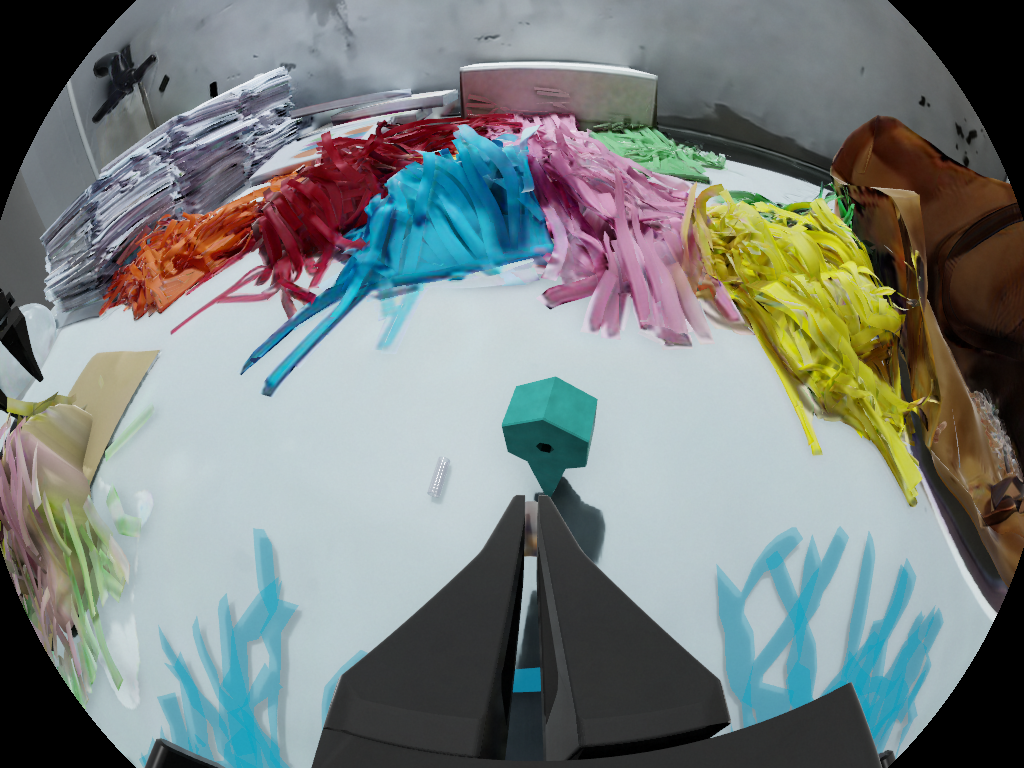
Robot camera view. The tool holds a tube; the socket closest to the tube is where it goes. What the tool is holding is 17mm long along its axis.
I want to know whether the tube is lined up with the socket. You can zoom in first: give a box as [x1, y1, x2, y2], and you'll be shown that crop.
[430, 390, 620, 580]
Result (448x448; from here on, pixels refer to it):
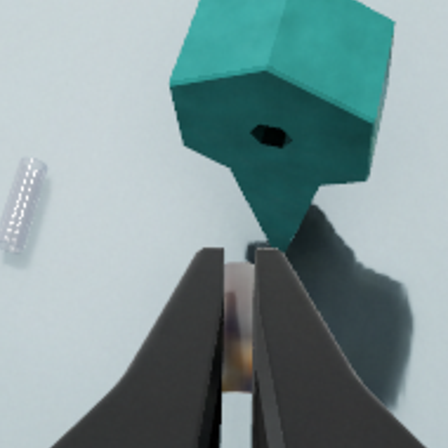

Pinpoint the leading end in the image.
[239, 265]

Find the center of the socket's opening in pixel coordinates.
[271, 136]

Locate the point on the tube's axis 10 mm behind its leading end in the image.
[237, 340]

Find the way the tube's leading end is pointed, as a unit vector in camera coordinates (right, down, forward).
[0.04, -0.87, 0.50]

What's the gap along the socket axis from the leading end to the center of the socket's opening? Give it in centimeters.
1.6 cm

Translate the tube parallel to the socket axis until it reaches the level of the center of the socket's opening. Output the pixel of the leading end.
[270, 160]

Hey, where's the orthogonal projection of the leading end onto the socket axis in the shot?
[238, 245]

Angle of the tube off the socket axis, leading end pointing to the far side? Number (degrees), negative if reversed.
-9

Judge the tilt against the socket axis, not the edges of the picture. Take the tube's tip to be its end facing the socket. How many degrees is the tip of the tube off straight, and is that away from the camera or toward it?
9°, toward the camera

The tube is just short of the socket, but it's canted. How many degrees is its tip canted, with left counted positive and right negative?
+15°

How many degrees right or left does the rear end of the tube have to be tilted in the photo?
15° left.

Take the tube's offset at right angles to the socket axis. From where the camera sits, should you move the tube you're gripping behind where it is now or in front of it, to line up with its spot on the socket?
In front

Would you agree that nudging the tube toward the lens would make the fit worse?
No
